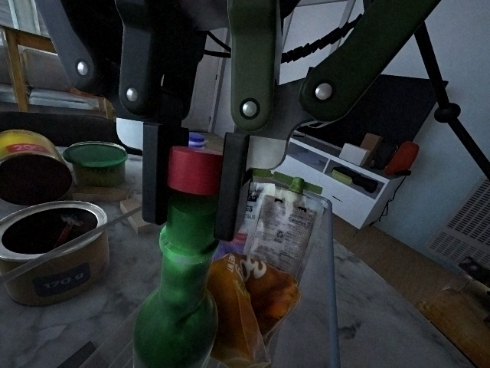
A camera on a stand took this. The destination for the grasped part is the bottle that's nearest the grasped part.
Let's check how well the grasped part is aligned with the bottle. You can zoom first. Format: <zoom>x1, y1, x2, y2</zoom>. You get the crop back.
<zoom>140, 120, 260, 240</zoom>
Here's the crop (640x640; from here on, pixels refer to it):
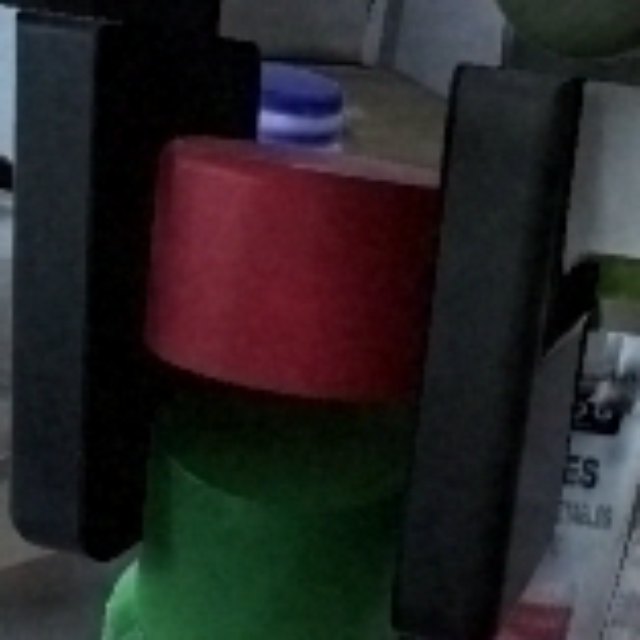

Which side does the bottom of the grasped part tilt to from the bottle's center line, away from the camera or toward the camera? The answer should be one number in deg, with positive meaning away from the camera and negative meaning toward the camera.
-14

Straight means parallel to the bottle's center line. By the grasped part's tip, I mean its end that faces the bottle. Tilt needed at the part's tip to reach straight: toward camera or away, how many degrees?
Away, 14°

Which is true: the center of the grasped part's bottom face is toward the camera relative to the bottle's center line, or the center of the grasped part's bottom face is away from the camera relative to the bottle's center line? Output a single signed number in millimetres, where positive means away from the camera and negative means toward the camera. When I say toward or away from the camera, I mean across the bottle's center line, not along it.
0

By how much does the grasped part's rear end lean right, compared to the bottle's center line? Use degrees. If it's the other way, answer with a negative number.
-1

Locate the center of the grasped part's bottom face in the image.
(318, 353)

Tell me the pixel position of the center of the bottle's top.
(301, 424)

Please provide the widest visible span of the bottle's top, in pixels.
287 px

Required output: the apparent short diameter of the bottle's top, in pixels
151 px

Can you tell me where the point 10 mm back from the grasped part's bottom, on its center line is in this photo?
(335, 218)

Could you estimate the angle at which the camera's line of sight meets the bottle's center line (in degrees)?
58 degrees

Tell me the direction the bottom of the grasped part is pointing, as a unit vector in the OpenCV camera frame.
[-0.17, 0.97, 0.20]

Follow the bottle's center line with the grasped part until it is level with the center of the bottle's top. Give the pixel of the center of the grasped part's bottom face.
(307, 424)

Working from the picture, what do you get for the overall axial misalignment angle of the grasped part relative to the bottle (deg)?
14 degrees
